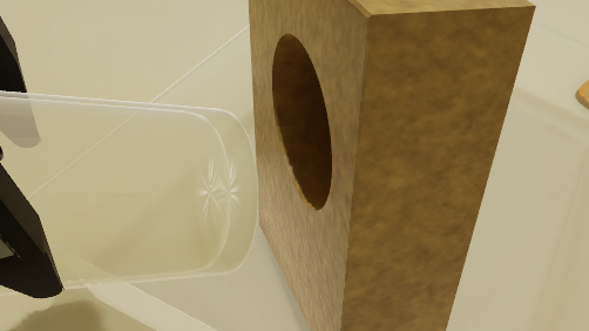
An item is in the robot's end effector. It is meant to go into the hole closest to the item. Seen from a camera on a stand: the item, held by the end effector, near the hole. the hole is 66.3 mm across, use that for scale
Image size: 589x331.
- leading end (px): (230, 192)
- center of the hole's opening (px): (299, 125)
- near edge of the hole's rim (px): (327, 116)
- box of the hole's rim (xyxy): [272, 34, 331, 210]
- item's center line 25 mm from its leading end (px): (162, 192)
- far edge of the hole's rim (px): (277, 132)
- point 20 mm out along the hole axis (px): (246, 132)
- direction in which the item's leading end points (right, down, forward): [0.80, -0.05, 0.60]
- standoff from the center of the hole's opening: 28.2 mm
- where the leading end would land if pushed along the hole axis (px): (300, 179)

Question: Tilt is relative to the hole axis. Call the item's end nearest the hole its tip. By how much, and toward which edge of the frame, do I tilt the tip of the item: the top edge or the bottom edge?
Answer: 10° toward the top edge

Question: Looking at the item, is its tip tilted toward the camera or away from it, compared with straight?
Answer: away

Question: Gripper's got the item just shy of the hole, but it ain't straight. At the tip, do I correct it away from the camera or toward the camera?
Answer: Toward

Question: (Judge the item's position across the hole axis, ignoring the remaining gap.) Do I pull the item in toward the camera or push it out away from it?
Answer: Pull it in toward the camera, 11.4 mm.
